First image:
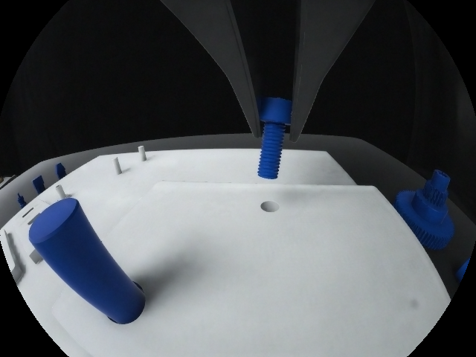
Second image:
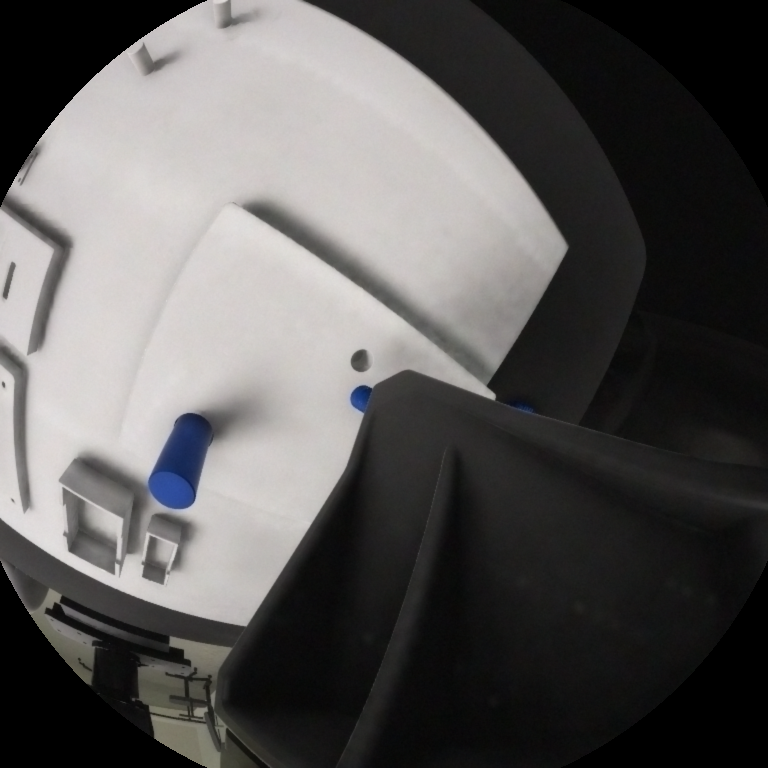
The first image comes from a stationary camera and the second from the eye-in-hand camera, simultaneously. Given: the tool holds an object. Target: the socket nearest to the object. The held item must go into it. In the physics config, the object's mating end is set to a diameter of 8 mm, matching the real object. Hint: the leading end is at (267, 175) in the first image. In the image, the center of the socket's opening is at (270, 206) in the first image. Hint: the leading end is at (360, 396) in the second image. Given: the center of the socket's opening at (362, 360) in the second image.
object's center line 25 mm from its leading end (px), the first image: (276, 109)
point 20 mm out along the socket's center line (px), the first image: (272, 168)
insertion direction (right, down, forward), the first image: [0.05, 0.89, 0.46]
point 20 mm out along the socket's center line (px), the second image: (380, 378)
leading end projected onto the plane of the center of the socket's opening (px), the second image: (345, 376)
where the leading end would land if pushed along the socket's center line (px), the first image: (265, 217)
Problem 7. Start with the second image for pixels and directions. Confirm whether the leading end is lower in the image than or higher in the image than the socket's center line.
lower
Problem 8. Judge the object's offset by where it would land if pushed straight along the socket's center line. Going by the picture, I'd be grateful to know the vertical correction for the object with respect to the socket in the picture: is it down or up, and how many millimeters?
Up, 5.4 mm
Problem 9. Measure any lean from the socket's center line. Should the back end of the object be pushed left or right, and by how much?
Left, 13°
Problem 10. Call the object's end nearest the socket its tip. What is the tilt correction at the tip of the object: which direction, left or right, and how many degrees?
Right, 13°
